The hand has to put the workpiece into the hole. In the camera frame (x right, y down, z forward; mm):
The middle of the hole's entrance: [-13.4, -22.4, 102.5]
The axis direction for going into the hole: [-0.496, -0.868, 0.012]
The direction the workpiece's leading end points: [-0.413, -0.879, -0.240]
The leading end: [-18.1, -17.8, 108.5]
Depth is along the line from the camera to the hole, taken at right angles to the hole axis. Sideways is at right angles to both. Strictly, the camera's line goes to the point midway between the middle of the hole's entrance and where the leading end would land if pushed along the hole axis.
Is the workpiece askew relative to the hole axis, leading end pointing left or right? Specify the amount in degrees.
Right, 4°
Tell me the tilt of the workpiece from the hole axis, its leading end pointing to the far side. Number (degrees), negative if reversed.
-15
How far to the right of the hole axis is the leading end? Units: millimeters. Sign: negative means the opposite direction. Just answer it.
-6.1
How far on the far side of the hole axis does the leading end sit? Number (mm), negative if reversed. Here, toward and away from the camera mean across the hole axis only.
6.2
